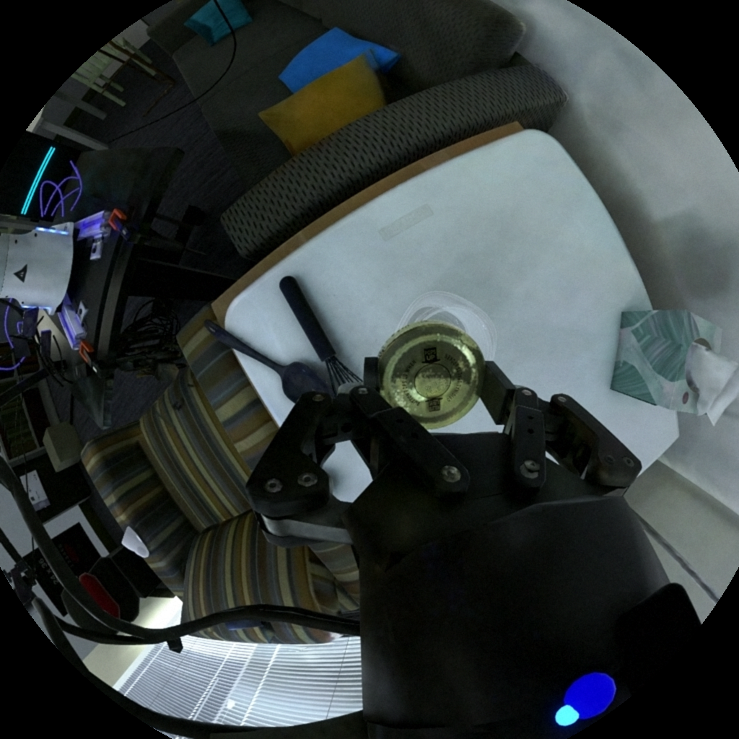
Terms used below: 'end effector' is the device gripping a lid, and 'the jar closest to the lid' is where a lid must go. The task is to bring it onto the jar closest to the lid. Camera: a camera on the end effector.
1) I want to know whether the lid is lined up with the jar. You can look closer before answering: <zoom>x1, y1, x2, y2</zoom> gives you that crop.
<zoom>350, 250, 560, 460</zoom>
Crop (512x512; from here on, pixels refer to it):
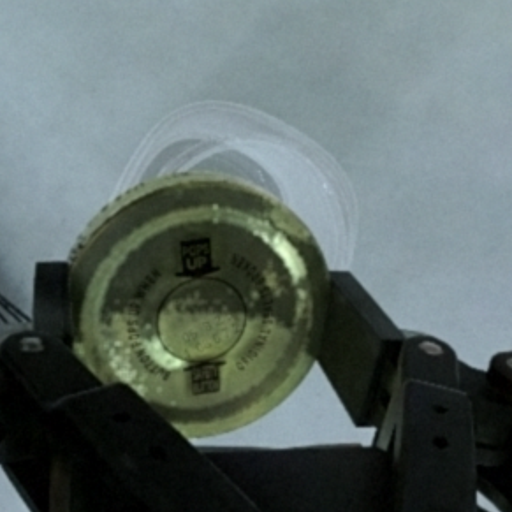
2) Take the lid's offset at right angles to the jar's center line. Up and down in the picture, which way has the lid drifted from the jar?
Down
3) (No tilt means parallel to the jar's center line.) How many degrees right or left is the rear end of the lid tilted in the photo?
8° right.
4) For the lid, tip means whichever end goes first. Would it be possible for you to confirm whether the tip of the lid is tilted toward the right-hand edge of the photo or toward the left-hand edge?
It is tilted toward the left-hand edge.
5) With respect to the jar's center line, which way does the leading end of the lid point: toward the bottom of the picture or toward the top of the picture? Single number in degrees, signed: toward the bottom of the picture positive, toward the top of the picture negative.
-13
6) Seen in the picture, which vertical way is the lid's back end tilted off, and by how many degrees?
Down, 13°
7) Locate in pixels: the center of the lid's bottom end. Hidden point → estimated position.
(191, 303)
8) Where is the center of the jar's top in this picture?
(250, 245)
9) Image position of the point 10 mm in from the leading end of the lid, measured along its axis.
(200, 320)
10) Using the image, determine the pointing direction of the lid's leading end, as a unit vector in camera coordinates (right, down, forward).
[-0.01, -0.37, 0.93]
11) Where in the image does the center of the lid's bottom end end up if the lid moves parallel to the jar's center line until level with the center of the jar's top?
(186, 292)
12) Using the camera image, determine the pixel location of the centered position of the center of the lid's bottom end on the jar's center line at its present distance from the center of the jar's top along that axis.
(262, 251)
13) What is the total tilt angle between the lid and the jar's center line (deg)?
16 degrees
